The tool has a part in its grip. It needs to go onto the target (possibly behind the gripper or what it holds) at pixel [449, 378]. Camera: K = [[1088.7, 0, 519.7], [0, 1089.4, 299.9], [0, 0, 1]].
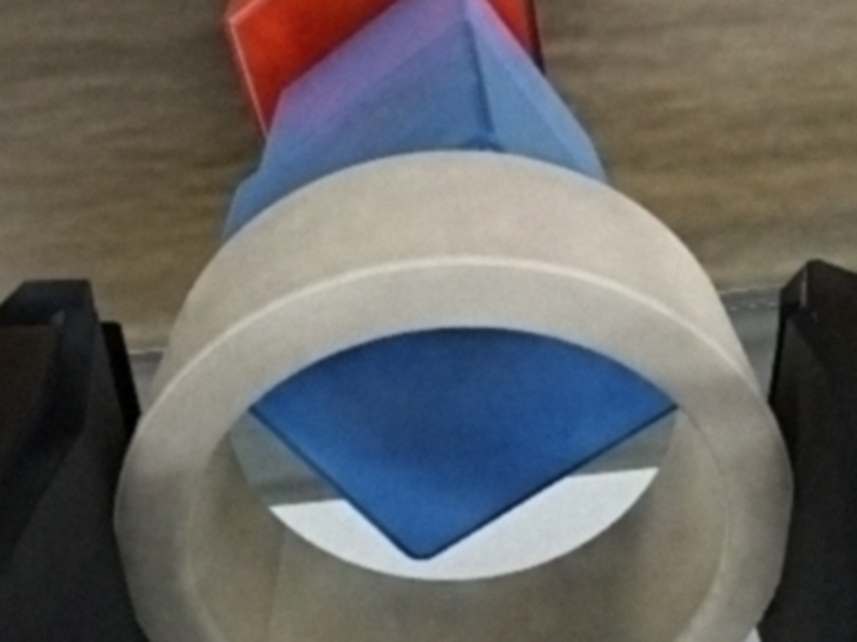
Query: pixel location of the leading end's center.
(456,410)
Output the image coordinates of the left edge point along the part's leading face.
(170,430)
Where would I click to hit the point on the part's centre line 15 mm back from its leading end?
(462,556)
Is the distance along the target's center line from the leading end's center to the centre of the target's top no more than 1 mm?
No
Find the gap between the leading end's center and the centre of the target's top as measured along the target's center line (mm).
7.4 mm
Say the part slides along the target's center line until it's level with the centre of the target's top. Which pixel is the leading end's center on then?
(451,354)
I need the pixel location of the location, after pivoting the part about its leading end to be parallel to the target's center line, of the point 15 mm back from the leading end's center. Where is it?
(467,556)
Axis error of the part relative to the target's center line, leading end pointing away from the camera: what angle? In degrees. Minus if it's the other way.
0
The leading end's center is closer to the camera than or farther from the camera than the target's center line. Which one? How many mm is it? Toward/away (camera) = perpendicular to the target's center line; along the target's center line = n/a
Closer, 2.2 mm
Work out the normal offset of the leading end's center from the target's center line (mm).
2.2 mm
